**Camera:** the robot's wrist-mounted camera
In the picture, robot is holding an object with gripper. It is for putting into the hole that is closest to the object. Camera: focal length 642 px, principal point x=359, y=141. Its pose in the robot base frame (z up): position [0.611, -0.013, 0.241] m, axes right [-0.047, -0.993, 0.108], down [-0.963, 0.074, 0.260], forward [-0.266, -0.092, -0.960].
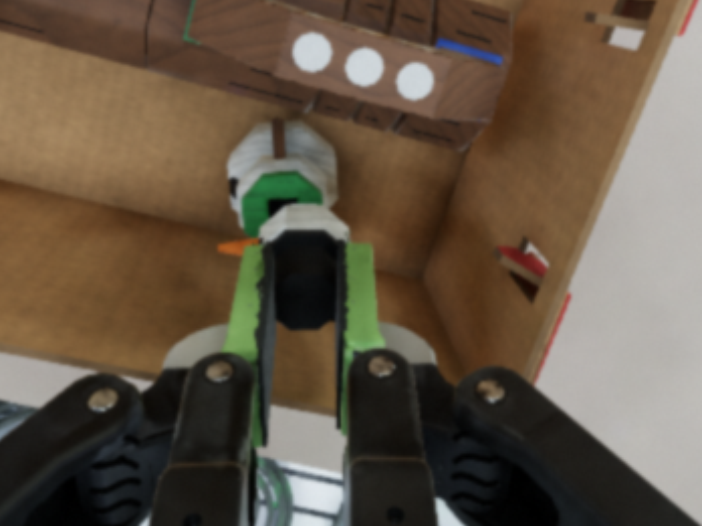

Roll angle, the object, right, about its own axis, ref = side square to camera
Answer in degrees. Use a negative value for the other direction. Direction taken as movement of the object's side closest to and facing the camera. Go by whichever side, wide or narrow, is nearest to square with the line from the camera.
1
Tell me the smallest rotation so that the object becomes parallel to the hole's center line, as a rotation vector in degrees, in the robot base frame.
[2, 9, 0]
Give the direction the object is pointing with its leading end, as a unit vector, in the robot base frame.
[0.16, -0.03, -0.99]
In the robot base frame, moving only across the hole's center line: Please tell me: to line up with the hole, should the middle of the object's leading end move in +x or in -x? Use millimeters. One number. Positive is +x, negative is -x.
-2.9
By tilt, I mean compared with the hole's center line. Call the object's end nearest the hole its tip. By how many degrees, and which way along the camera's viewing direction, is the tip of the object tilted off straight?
9° toward the camera
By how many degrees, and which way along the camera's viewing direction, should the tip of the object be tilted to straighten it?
9° away from the camera
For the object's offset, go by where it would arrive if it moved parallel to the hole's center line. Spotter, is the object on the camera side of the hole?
Yes
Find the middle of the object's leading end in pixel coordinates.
x=303, y=211
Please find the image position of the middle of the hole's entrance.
x=283, y=213
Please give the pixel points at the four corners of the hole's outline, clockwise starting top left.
x=264, y=199, x=298, y=196, x=300, y=227, x=267, y=230
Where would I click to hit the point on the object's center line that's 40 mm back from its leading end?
x=304, y=295
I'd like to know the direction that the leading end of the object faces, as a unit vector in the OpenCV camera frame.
[-0.08, -0.42, 0.91]
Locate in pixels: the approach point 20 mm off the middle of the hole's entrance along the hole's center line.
x=282, y=240
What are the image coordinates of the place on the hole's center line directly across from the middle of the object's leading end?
x=282, y=221
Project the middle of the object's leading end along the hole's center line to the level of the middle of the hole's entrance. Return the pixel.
x=303, y=203
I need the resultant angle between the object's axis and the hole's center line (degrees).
10 degrees
